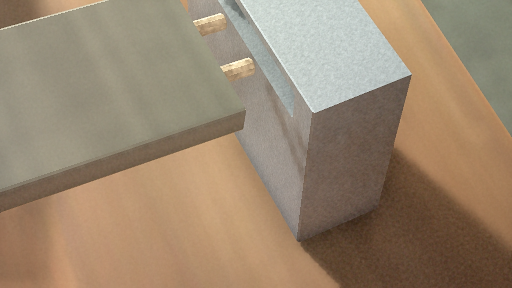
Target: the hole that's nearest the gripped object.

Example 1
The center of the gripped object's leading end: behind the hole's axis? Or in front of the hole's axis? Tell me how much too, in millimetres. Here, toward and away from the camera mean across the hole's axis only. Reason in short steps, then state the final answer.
Leading end at [238, 42], hole at [250, 39]
Gap along the axis ≈ 5.8 mm
Pushed straight in, it lands at [253, 37]
Its miss has a component of 2.9 px toward the viewer
Scale that way ≈ 0.85 px/mm
Offset = 2.9 / 0.85 = 3.4 mm
=> 3.4 mm in front
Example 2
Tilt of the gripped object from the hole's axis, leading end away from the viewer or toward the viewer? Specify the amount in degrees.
4° away
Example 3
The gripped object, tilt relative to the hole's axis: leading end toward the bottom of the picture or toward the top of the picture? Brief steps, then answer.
Leading end at [238, 42]
50 mm back along its center line: [102, 84]
If it were straight, that would be at [102, 92]
The difference has a component of 7.6 px toward the top of the picture
At about 3.05 px/mm, that's 7.6 / 3.05 = 2.5 mm
Its rear end leans asin(2.5 / 50) = 3° that way, so its leading end points toward the bottom of the picture
=> down
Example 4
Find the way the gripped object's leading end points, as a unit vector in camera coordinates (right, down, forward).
[0.89, -0.31, 0.34]
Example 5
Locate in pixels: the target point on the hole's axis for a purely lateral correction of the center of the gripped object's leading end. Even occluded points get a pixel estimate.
[235, 44]
